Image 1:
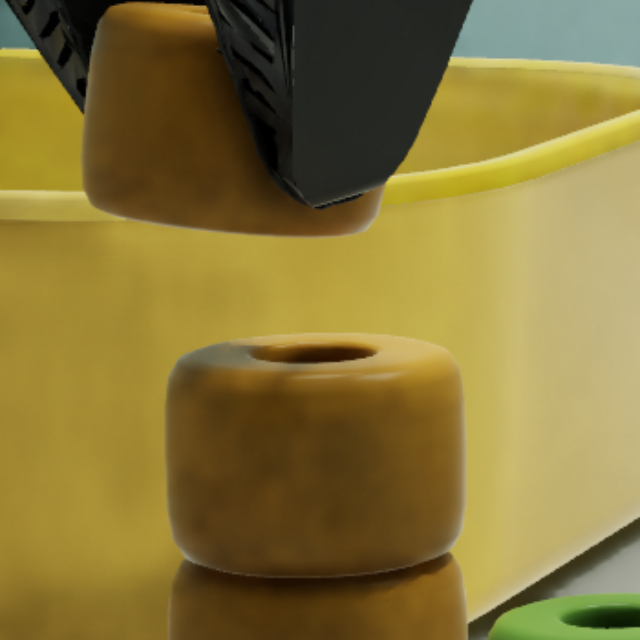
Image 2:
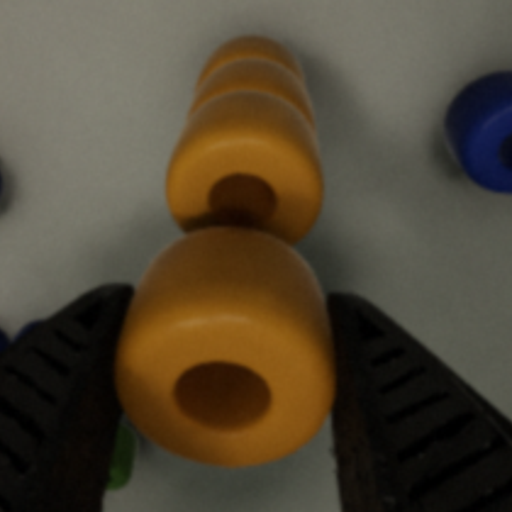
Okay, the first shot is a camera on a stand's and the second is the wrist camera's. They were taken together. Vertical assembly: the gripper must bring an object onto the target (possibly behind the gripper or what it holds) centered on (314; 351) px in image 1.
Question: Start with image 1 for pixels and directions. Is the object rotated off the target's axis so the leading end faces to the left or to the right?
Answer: Left
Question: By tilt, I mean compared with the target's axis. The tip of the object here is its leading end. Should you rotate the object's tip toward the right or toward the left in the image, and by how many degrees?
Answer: Toward the right, 7°
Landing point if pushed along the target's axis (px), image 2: x=236, y=241
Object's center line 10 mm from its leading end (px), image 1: x=239, y=114
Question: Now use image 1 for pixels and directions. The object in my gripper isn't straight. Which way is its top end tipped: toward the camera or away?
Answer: Away from the camera.
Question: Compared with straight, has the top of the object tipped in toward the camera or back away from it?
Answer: It has tipped 2 degrees back away from the camera.
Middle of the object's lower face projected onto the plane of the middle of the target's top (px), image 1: x=232, y=359
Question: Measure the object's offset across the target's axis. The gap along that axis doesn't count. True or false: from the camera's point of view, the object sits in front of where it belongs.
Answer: True
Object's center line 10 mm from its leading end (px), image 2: x=226, y=343
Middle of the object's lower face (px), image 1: x=228, y=221
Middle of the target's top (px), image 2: x=242, y=204
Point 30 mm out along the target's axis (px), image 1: x=307, y=33
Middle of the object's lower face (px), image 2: x=230, y=295
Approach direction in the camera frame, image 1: [0.01, 0.99, 0.12]
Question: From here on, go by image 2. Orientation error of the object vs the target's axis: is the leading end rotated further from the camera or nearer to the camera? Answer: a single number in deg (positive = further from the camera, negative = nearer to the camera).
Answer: 7
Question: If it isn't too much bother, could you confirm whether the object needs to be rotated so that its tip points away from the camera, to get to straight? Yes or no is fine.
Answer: No
